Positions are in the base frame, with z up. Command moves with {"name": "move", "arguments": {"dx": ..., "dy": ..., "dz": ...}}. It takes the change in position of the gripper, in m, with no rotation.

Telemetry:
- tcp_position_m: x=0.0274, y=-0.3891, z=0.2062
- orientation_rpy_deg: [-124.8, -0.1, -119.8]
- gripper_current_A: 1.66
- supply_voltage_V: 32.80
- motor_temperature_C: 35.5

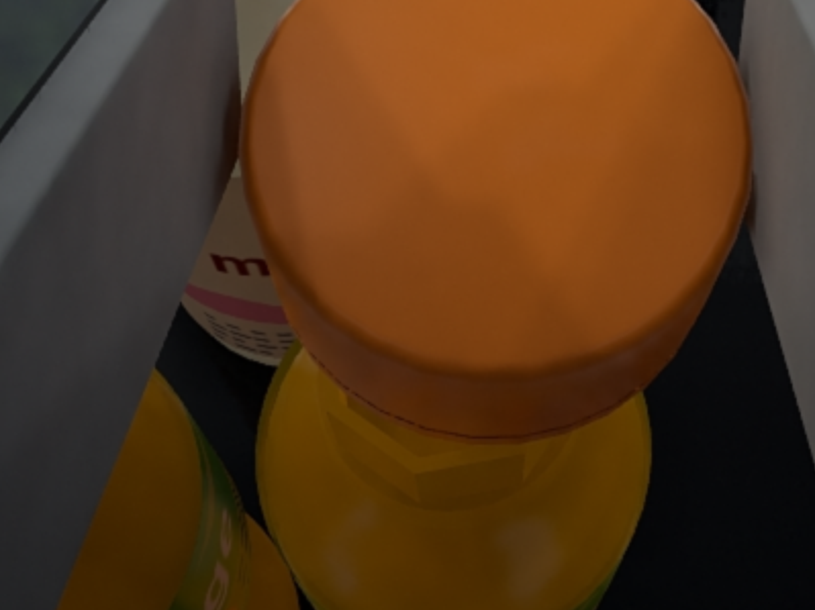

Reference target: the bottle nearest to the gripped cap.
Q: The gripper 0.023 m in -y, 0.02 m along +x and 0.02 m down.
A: {"name": "move", "arguments": {"dx": 0.0200, "dy": -0.0230, "dz": -0.0200}}
